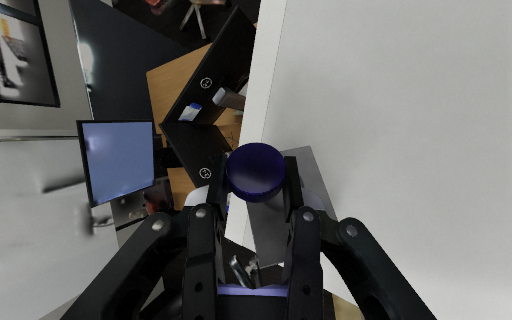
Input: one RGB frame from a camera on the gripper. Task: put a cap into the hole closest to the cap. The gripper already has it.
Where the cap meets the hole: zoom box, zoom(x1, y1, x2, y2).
zoom(180, 60, 370, 250)
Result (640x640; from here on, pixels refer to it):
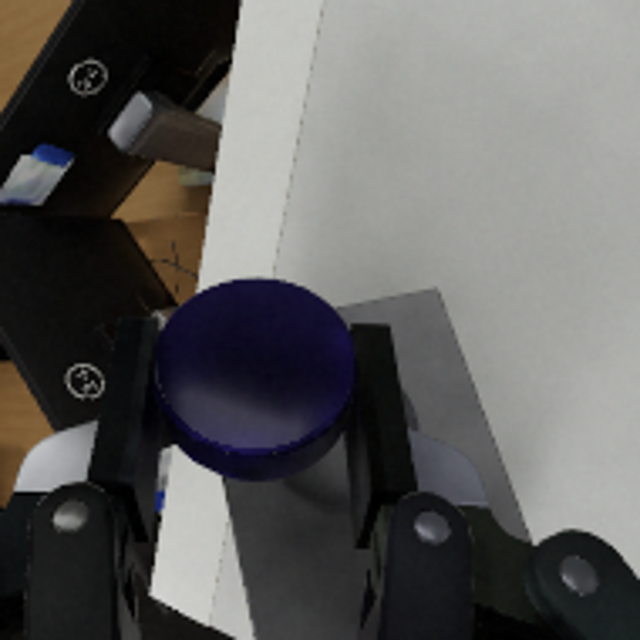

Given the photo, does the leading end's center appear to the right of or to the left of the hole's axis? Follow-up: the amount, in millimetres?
24.1 mm left

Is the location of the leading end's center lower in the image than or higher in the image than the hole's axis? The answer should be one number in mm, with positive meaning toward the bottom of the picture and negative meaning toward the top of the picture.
-0.7

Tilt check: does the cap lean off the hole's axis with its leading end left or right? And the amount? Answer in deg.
1.4° right

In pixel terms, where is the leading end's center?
(254, 391)

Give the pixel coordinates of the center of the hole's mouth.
(340, 428)

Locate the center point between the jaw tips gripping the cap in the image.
(254, 348)

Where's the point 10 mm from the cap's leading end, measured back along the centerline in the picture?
(255, 369)

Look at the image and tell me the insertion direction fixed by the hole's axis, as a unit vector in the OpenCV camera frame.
[-0.03, 0.36, 0.93]

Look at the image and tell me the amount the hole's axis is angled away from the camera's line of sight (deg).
15.9

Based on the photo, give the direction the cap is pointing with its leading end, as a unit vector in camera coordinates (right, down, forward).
[-0.01, 0.51, 0.86]

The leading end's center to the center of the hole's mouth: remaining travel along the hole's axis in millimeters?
Hard to tell at this size: probably 19 to 36 mm. A closer look would settle it.
